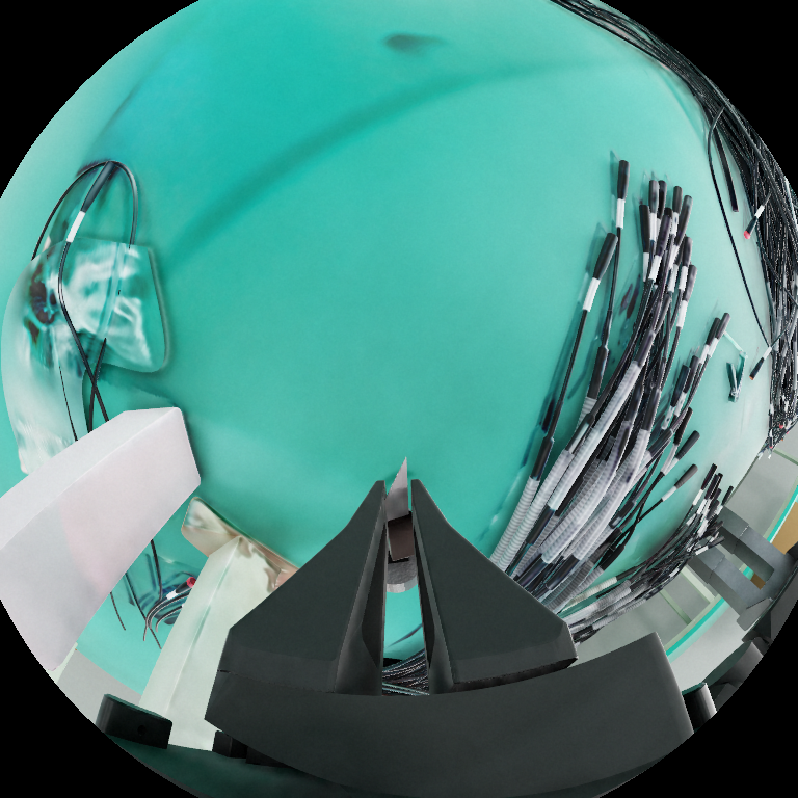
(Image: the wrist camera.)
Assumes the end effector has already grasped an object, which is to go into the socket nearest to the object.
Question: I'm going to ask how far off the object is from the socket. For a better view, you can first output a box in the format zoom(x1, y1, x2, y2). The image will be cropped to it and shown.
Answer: zoom(360, 500, 470, 610)
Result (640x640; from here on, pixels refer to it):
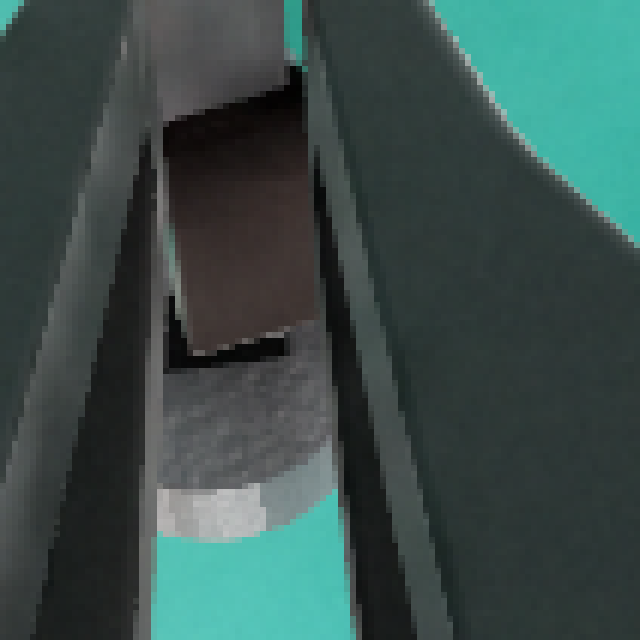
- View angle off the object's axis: 26 degrees
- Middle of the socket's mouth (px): (202, 328)
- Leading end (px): (250, 323)
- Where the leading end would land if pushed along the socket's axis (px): (251, 327)
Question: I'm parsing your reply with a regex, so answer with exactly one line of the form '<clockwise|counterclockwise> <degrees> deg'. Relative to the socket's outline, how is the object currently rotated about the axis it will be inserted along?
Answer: counterclockwise 11 deg
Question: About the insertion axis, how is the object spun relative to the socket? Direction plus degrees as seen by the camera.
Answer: CCW 11°
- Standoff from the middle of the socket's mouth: 0.9 mm
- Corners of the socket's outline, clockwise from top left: (113, 299), (281, 279), (294, 356), (121, 377)
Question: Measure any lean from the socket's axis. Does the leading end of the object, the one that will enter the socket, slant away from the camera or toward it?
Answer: toward
